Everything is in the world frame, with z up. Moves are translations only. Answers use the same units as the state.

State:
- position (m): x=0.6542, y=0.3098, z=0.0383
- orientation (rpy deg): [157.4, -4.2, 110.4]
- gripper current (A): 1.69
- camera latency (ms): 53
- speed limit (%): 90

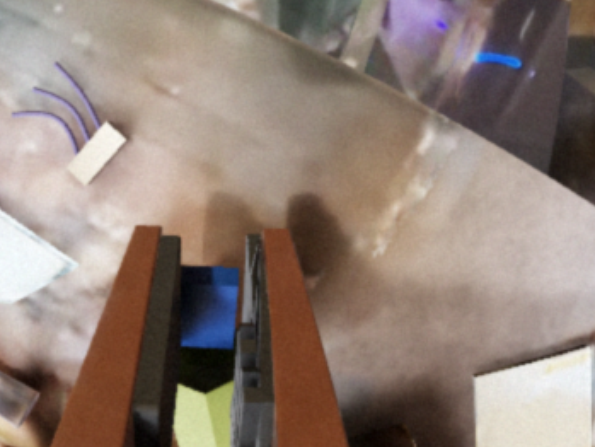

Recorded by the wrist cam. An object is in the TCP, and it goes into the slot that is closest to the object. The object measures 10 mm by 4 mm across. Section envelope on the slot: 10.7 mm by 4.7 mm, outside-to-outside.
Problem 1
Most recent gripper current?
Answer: 1.69 A
